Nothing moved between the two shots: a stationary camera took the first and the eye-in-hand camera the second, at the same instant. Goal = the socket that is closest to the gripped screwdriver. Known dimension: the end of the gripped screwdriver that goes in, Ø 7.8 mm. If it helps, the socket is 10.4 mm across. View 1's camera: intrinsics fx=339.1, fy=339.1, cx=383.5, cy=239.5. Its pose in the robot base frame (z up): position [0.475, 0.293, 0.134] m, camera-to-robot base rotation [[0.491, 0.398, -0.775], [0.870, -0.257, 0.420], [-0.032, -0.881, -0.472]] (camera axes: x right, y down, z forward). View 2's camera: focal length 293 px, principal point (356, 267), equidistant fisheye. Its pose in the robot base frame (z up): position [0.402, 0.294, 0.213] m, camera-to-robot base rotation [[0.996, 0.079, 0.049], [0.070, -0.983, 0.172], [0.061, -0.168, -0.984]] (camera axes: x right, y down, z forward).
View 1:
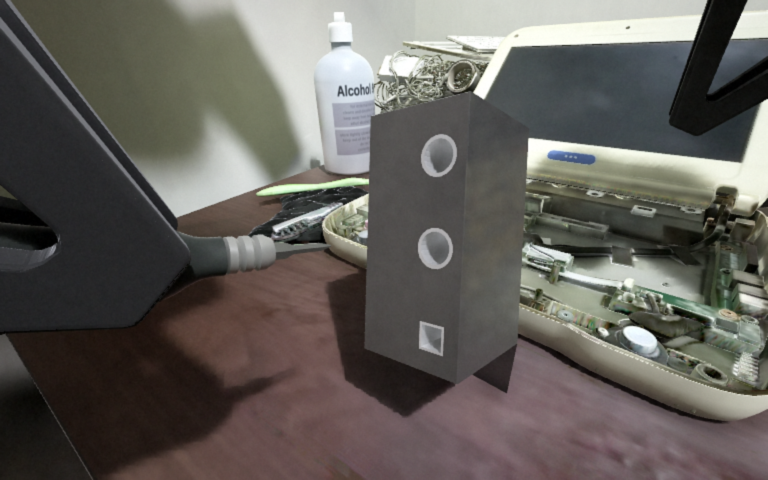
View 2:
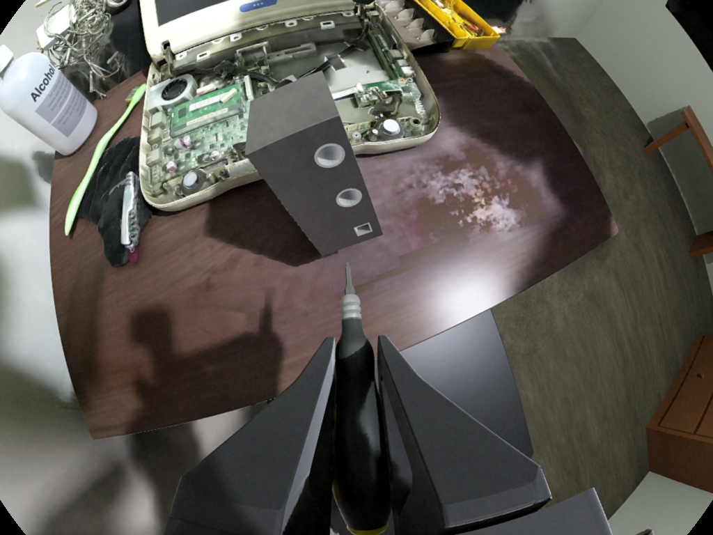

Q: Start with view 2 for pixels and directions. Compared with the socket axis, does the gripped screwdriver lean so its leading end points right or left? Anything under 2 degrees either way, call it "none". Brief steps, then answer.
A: Leading end at (347, 262)
50 mm back along its center line: (356, 386)
If it were straight, that would be at (377, 382)
The difference has a component of 22.4 px left
At about 2.79 px/mm, that's 22.4 / 2.79 = 8.0 mm
Its back end leans asin(8.0 / 50) = 9° that way, so its leading end points right
So: Right

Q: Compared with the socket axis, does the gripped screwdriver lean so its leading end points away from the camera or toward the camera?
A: Toward

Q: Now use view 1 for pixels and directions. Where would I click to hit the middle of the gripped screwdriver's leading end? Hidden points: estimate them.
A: (330, 245)

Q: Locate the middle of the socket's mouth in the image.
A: (434, 248)

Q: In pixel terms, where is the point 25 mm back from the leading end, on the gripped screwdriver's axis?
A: (222, 256)

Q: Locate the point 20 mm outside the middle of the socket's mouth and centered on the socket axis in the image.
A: (393, 251)

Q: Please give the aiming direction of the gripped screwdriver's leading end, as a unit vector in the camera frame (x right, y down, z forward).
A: [0.78, -0.07, 0.62]

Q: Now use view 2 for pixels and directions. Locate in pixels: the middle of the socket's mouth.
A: (349, 198)

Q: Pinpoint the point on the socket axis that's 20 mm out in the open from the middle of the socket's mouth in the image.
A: (358, 229)

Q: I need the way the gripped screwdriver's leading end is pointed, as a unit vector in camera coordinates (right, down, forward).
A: [-0.07, -0.91, 0.41]

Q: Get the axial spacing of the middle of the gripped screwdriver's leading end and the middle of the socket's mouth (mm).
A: 35.0 mm

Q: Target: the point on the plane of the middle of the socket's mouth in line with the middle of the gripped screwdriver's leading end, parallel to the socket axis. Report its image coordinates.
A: (332, 201)

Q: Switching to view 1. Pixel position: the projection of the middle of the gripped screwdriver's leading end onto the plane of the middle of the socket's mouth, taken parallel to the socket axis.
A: (414, 241)

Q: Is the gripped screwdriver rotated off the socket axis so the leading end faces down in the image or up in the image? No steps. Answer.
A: Up

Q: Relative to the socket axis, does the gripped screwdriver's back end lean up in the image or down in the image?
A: Down

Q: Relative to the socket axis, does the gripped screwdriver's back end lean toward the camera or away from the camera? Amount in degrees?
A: Away, 10 degrees
